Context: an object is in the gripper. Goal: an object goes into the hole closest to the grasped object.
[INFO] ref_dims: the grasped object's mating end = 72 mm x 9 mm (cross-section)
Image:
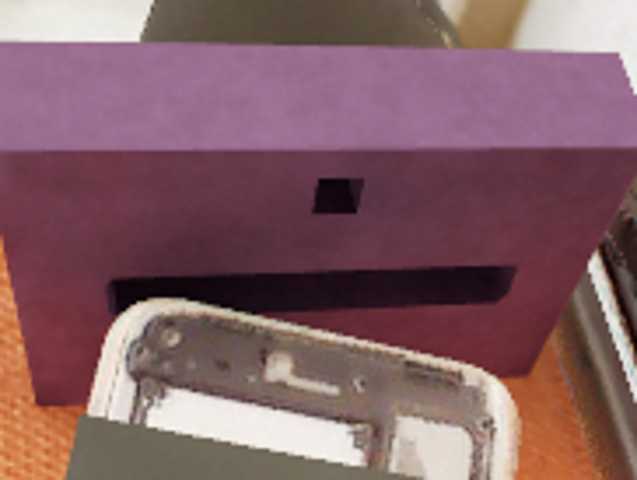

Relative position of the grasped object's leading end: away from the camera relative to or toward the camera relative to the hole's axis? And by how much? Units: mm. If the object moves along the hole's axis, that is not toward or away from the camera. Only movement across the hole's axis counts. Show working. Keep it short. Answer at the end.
Leading end at (324, 342), hole at (319, 291)
Gap along the axis ≈ 9.2 mm
Pushed straight in, it lands at (315, 299)
Its miss has a component of 6.9 px away from the camera
Scale that way ≈ 3.61 px/mm
Offset = 6.9 / 3.61 = 1.9 mm
Final answer: away, 1.9 mm

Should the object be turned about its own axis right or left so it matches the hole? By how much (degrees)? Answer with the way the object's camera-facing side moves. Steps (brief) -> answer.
Across its leading end, its midline runs from (152, 302) to (489, 379)
Matched to the hole, that would run from (152, 303) to (490, 378)
So it's rolled about 0°
Final answer: 0°

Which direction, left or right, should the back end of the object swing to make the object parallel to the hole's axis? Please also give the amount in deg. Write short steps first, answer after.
Leading end at (324, 342)
10 mm back along its center line: (316, 390)
If it were straight, that would be at (335, 389)
The difference has a component of 18.5 px left
At about 5.77 px/mm, that's 18.5 / 5.77 = 3.2 mm
Its back end leans asin(3.2 / 10) = 19° that way, so its leading end points right
Final answer: right, 19°

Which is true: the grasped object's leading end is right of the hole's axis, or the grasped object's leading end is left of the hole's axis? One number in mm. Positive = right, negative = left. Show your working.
Leading end at (324, 342), hole at (319, 291)
Gap along the axis ≈ 9.2 mm
Pushed straight in, it lands at (315, 299)
Its miss has a component of 5.1 px left
Scale that way ≈ 5.59 px/mm
Offset = 5.1 / 5.59 = 0.9 mm
Final answer: -0.9

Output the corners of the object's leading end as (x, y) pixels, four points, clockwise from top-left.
(151, 286), (497, 366), (482, 392), (152, 318)

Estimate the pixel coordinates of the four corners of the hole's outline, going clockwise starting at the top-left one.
(105, 278), (520, 264), (503, 302), (108, 320)

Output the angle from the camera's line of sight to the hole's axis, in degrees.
52°
